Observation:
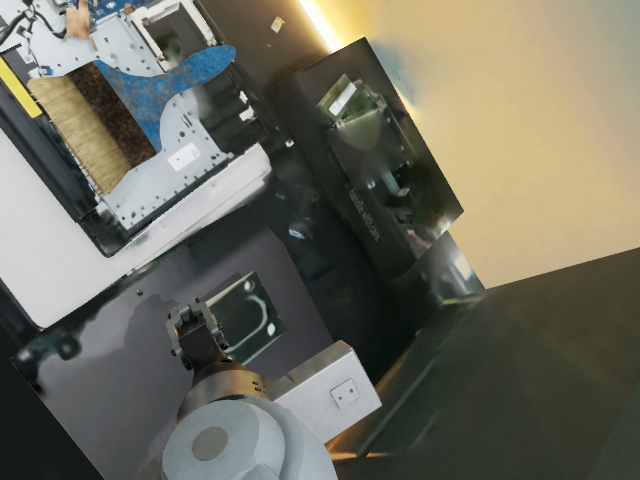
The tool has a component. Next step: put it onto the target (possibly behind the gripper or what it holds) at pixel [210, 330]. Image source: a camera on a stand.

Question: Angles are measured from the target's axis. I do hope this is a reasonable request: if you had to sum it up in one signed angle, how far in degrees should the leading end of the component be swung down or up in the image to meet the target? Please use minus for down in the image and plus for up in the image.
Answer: -11°
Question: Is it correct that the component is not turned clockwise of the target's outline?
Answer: Yes
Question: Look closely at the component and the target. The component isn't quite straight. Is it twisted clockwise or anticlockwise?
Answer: anticlockwise
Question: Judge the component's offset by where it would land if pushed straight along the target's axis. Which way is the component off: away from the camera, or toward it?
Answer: away
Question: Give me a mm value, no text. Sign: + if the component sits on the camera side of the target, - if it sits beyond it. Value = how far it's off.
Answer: -12.4
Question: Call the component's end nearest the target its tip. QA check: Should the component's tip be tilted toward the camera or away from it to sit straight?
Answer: The tip should be tilted 8° toward the camera.
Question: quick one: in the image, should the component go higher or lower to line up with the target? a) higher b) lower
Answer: a
